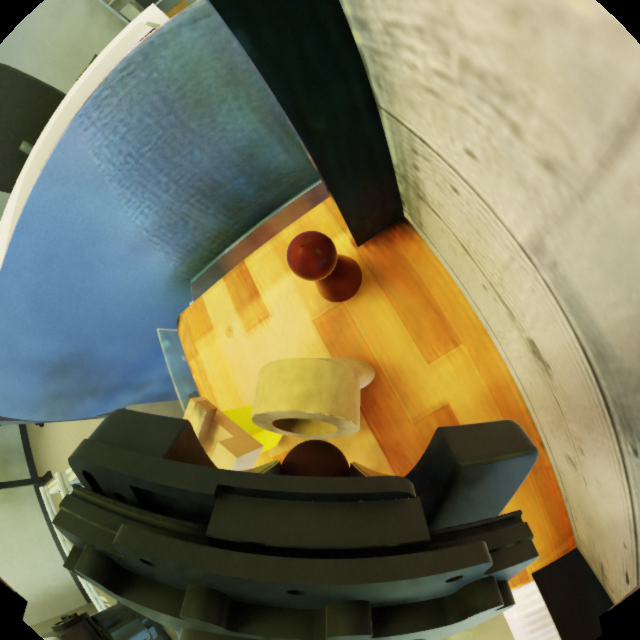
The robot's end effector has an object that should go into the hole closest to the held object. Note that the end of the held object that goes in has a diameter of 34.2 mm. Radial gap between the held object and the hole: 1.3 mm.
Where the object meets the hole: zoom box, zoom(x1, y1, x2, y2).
zoom(250, 360, 420, 530)
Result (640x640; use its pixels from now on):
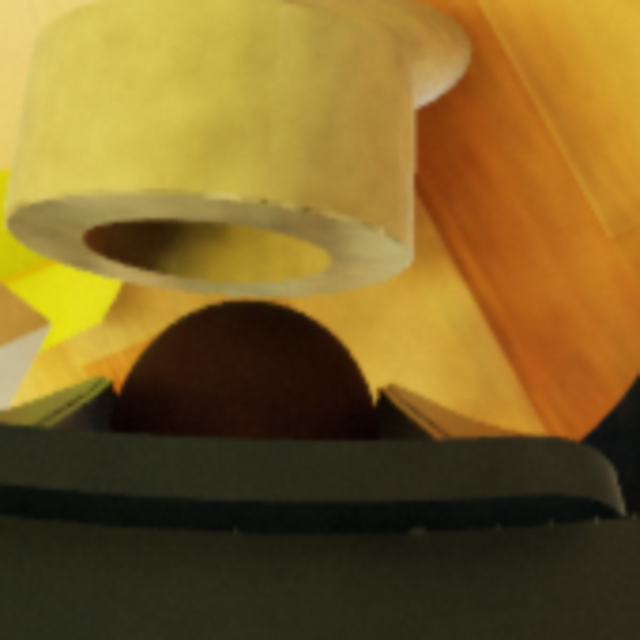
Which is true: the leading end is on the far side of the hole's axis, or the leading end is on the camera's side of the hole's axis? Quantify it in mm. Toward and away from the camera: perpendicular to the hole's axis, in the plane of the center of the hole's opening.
Can't tell exactly from this view: somewhere between 4 mm to the camera's side and 6 mm to the far side. I'd look again from closer, or from another side.
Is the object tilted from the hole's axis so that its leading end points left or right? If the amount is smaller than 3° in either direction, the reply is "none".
none
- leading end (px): (257, 302)
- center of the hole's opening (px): (206, 254)
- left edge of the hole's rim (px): (83, 241)
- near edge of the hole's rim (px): (205, 221)
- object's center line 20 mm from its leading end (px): (245, 432)
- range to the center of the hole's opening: 16.5 cm
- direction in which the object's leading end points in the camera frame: [0.08, -0.82, 0.57]
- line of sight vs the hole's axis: 76°
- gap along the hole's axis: 6 mm
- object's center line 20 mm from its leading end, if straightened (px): (246, 432)
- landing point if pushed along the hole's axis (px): (259, 264)
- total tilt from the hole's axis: 1°
